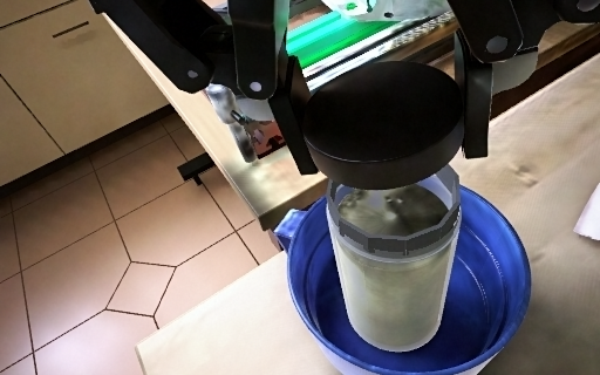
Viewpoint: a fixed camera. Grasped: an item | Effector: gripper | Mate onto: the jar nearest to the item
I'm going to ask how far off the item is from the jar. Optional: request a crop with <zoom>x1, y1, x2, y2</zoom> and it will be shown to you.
<zoom>260, 50, 520, 310</zoom>
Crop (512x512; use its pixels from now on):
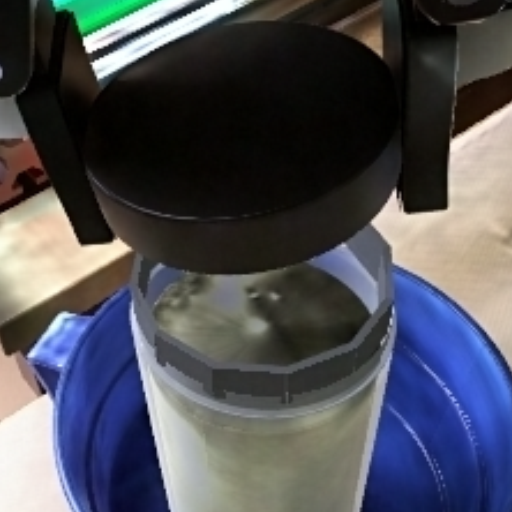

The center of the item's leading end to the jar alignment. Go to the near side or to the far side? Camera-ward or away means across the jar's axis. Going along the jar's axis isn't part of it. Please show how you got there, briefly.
Leading end at (241, 165), jar at (258, 266)
Gap along the axis ≈ 13.3 mm
Pushed straight on, it lands at (242, 219)
Its miss has a component of 47.3 px to the far side
Scale that way ≈ 3.97 px/mm
Offset = 47.3 / 3.97 = 11.9 mm
So: near side

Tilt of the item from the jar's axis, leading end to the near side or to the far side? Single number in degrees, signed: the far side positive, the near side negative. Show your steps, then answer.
Leading end at (241, 165)
10 mm back along its center line: (233, 122)
If it were straight, that would be at (241, 120)
The difference has a component of 1.1 px to the near side
At about 3.77 px/mm, that's 1.1 / 3.77 = 0.3 mm
Its top leans asin(0.3 / 10) = 2° that way, so its leading end points to the far side
So: 2

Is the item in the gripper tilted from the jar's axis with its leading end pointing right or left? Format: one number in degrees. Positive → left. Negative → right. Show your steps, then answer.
Leading end at (241, 165)
10 mm back along its center line: (233, 122)
If it were straight, that would be at (241, 120)
The difference has a component of 7.9 px left
At about 6.1 px/mm, that's 7.9 / 6.1 = 1.3 mm
Its top leans asin(1.3 / 10) = 7° that way, so its leading end points right
So: -7

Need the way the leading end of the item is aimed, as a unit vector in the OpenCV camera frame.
[0.29, 0.63, 0.72]
